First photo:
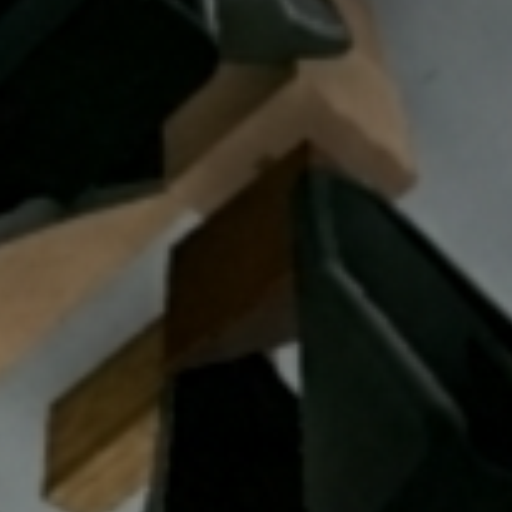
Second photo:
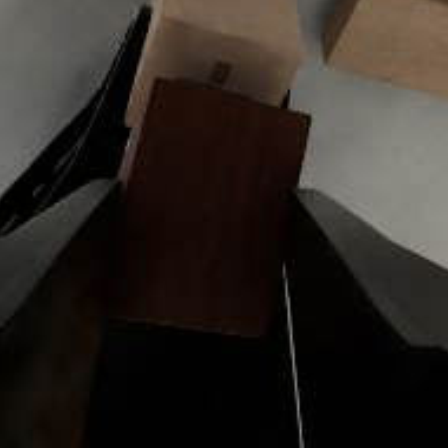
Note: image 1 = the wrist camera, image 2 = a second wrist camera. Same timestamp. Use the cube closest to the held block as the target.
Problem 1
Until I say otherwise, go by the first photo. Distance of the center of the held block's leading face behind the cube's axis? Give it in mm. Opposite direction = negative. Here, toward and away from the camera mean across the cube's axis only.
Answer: -0.2
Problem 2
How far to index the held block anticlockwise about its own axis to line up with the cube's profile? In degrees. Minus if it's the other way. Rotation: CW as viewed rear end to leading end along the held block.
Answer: 1
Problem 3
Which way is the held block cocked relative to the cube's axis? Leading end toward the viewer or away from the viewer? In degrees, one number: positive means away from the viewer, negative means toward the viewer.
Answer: 1
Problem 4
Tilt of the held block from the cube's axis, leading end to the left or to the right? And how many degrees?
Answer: Right, 3°
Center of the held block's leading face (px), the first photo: (298, 244)
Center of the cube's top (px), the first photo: (294, 187)
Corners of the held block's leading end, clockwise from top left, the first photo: (165, 246), (307, 133), (430, 241), (290, 342)
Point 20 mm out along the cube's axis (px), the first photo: (306, 265)
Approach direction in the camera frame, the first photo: [-0.10, -0.61, 0.79]
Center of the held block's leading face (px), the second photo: (211, 146)
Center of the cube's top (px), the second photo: (211, 93)
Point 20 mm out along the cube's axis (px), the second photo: (208, 164)
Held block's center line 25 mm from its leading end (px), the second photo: (210, 266)
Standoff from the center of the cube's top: 14.8 mm
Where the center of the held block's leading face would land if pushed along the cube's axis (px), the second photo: (212, 96)
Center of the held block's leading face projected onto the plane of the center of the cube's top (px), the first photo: (290, 187)
